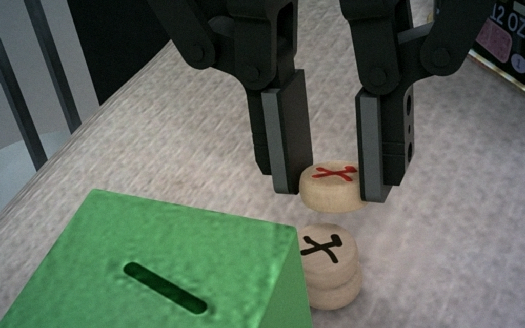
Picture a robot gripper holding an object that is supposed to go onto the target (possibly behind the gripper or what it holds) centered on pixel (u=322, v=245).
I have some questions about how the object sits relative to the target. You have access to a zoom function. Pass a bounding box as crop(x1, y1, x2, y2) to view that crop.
crop(250, 128, 450, 328)
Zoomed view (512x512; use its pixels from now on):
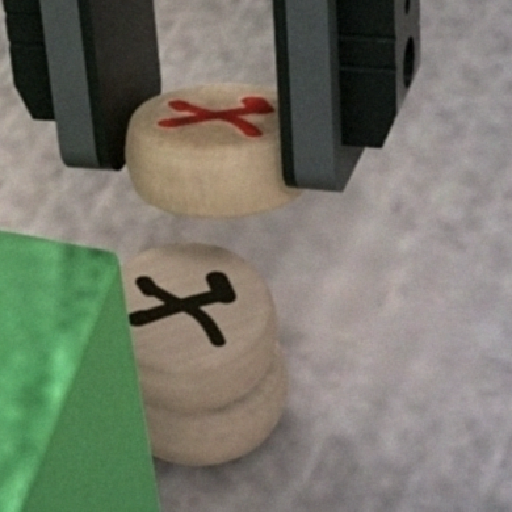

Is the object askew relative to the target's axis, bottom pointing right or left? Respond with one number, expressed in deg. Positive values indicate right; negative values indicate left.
-2

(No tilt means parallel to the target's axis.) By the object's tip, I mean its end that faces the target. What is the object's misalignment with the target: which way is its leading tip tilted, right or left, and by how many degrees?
Left, 2 degrees

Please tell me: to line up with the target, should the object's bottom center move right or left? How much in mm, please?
6.3 mm left

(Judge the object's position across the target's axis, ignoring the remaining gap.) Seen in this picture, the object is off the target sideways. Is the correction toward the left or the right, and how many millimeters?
Toward the left, 6.3 mm

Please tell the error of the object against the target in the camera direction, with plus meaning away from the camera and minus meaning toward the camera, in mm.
+5.3 mm

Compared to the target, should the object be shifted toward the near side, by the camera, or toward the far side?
Toward the near side, 5.3 mm.

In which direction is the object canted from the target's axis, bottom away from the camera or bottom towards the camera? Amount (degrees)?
20° towards

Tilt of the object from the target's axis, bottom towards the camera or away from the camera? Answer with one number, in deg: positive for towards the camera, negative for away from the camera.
20
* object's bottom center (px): (222, 184)
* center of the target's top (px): (184, 300)
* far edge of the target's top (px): (179, 237)
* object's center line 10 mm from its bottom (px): (218, 113)
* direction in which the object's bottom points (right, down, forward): [0.08, 0.93, 0.36]
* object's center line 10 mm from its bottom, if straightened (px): (218, 128)
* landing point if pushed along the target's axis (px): (228, 268)
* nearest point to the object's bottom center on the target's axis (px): (176, 216)
